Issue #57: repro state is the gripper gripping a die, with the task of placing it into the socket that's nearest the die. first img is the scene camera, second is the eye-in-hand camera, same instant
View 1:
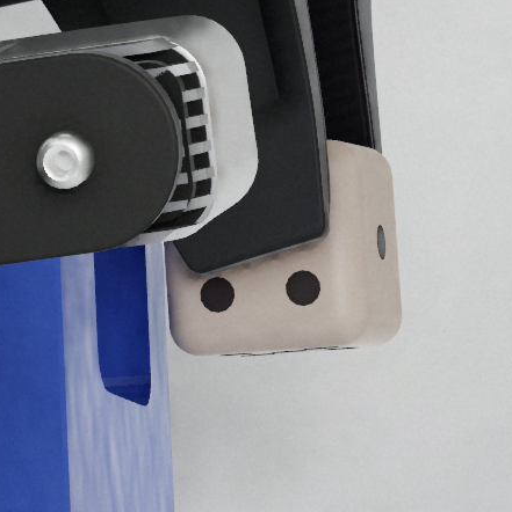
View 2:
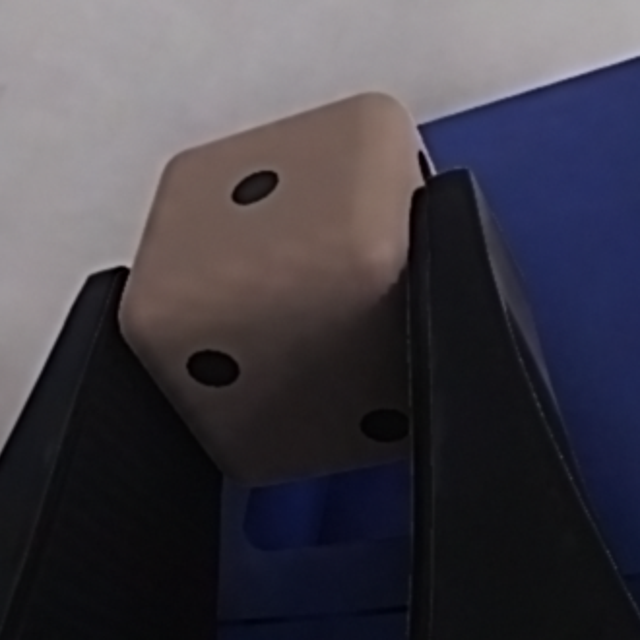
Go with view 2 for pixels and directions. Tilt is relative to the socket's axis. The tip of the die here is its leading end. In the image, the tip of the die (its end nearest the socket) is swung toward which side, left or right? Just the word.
left
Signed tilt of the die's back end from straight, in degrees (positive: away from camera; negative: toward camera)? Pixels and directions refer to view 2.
-2°
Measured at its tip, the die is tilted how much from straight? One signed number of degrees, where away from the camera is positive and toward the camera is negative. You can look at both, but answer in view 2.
+2°
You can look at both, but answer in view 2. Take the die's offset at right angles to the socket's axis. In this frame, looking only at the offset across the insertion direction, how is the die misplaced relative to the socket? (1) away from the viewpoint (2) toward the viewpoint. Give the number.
2
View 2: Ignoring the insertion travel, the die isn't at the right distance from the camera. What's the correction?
Move it farther from the camera.
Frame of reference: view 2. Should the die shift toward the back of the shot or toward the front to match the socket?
Toward the back
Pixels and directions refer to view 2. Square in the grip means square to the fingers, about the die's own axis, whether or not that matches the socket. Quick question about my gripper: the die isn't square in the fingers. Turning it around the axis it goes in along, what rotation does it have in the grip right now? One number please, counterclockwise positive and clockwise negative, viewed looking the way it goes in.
2°
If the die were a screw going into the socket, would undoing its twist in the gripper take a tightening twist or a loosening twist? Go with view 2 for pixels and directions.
It would take a tightening twist of 2 degrees.
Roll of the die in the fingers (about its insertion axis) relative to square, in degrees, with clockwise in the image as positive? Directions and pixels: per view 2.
-2°
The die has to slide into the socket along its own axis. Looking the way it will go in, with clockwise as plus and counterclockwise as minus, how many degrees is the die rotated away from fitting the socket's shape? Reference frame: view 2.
-5°
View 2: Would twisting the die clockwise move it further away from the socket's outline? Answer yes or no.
No
